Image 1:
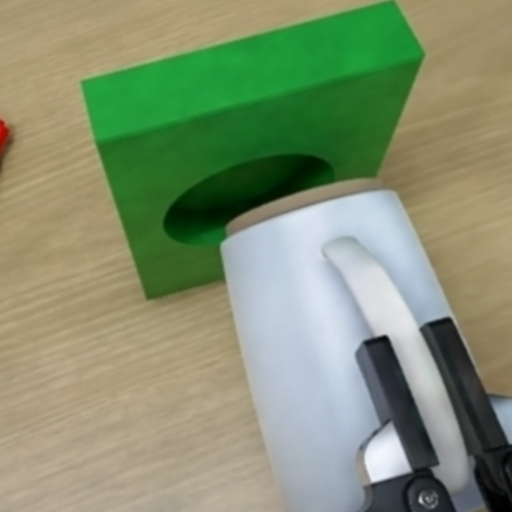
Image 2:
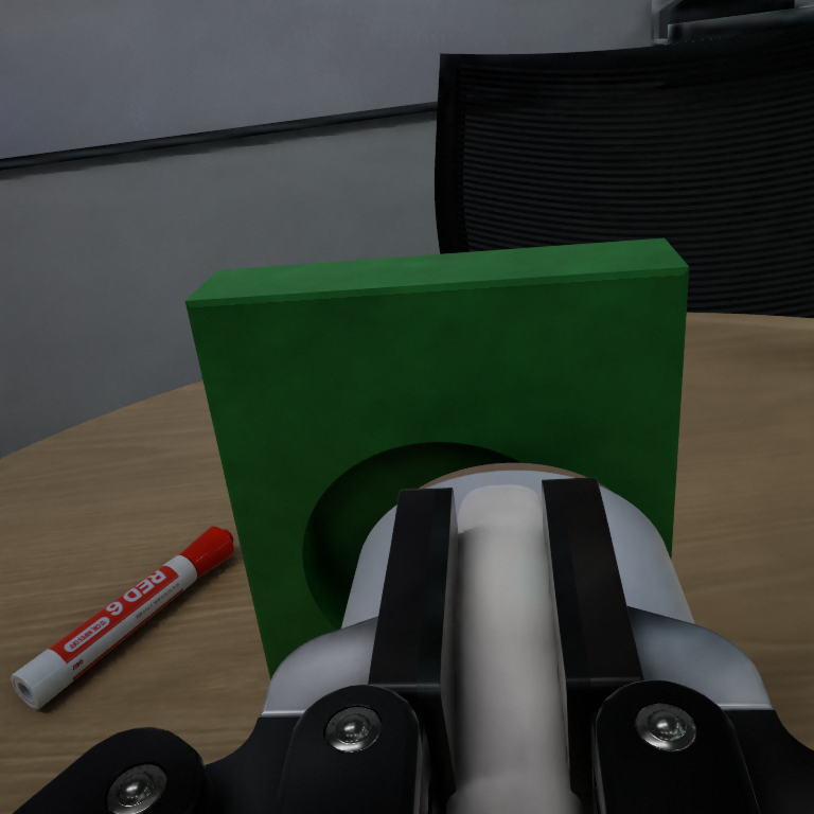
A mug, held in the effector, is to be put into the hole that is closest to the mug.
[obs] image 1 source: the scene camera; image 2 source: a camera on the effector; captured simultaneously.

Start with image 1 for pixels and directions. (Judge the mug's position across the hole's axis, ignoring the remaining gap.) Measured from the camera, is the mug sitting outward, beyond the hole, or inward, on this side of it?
Inward
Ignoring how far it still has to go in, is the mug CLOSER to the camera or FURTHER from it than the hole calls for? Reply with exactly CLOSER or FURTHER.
CLOSER
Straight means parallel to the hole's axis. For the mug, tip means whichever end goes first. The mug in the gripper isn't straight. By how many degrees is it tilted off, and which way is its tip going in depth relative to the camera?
14°, tip toward the camera
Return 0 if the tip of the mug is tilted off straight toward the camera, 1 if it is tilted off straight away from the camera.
0
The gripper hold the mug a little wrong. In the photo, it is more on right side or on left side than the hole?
Right side
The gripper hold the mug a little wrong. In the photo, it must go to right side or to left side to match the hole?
Left side
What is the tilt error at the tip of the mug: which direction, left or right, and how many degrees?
Right, 3°
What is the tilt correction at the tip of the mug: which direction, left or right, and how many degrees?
Left, 3°
